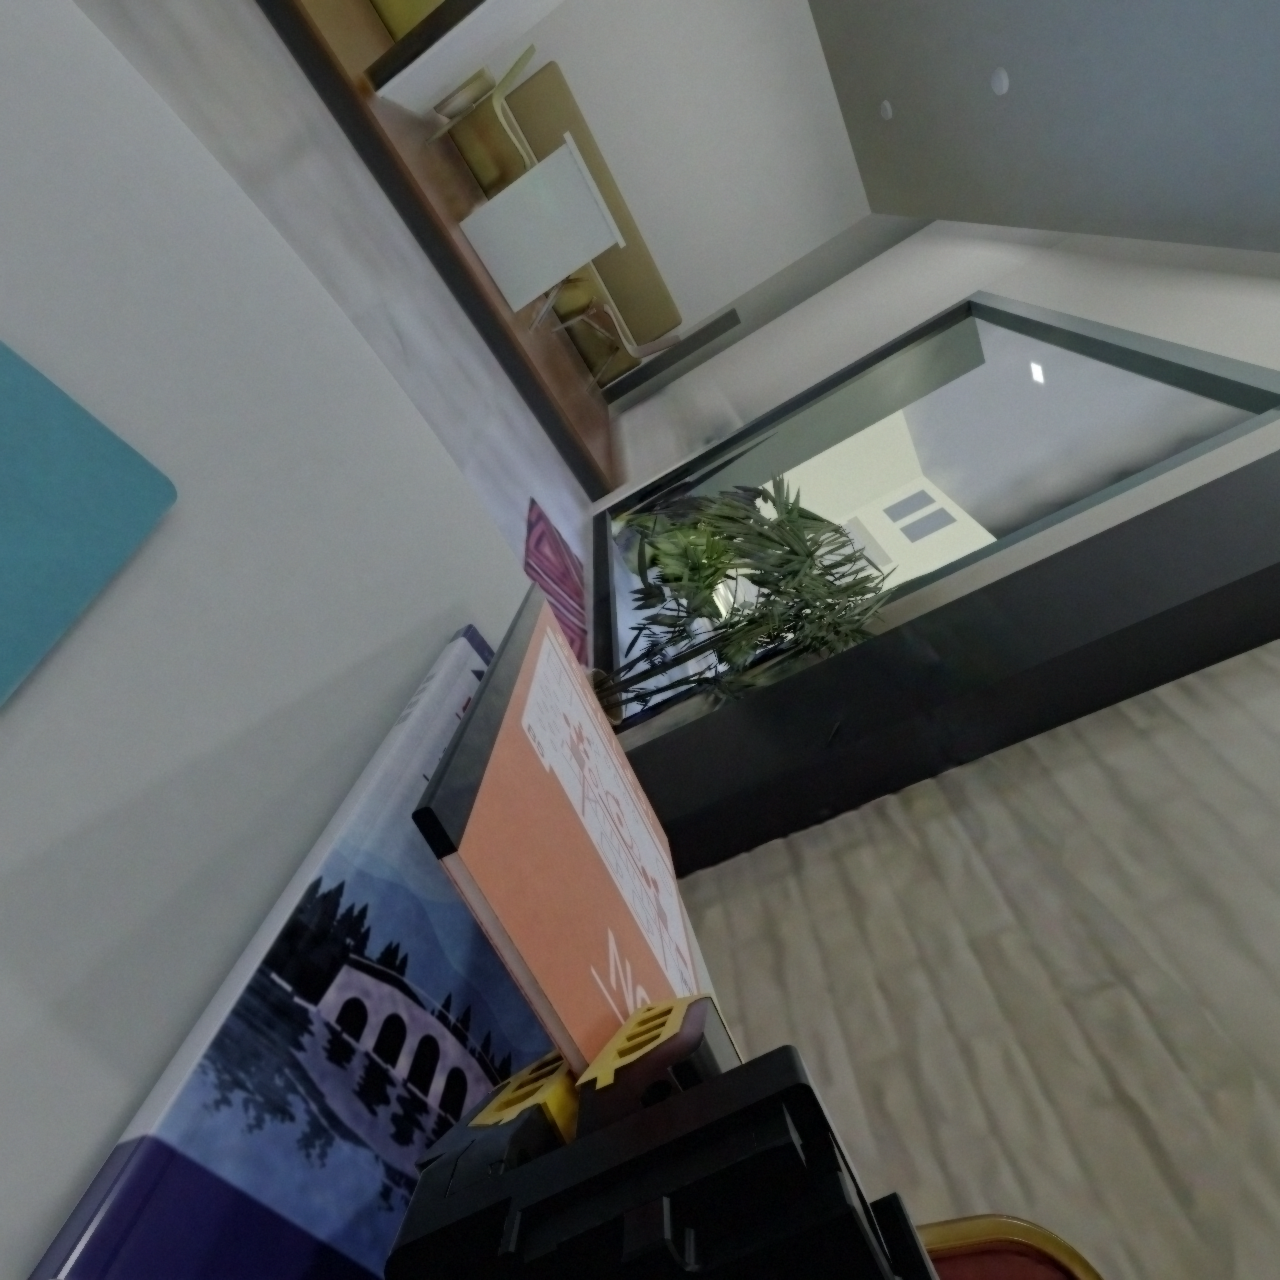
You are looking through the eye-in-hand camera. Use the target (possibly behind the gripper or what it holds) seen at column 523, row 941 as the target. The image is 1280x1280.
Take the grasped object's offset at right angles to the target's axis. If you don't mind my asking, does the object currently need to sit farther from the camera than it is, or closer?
closer
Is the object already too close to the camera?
No
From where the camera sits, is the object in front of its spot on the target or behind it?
behind
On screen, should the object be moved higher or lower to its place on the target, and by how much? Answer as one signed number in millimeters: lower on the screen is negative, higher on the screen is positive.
-26 mm
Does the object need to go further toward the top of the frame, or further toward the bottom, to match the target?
Further toward the bottom
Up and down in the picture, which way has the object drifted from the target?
Up
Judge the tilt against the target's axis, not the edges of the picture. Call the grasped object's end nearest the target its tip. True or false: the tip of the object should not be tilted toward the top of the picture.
False
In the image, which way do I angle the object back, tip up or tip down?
Tip up
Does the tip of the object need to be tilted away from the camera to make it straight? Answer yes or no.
yes
